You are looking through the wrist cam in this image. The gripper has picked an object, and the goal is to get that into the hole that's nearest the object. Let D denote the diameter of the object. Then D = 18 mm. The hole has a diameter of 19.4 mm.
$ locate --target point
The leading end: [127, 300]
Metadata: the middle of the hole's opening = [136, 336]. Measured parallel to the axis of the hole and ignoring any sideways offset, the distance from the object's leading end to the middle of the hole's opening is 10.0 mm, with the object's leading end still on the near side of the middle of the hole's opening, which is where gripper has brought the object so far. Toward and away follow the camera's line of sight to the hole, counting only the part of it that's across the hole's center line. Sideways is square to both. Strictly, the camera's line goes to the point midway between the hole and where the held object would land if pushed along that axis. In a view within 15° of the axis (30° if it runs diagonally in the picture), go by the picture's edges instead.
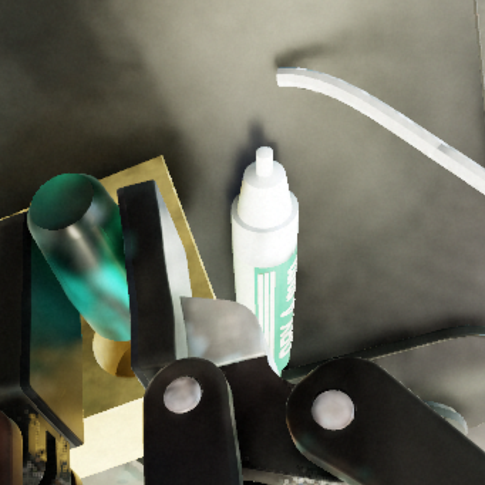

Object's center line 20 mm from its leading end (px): [89, 248]
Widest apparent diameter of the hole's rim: 92 px
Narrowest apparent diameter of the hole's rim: 74 px
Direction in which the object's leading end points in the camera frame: [0.31, 0.46, 0.83]
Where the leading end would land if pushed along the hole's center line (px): [141, 326]
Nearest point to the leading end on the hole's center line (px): [121, 311]
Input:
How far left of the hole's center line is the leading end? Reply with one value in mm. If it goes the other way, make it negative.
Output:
-2.0
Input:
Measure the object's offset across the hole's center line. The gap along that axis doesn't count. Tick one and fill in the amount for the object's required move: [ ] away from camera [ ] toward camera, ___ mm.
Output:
Toward camera, 1.6 mm
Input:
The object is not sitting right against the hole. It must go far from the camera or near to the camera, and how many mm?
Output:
Near to the camera, by 1.6 mm.
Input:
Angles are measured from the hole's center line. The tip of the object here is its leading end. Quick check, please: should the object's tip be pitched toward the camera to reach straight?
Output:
Yes
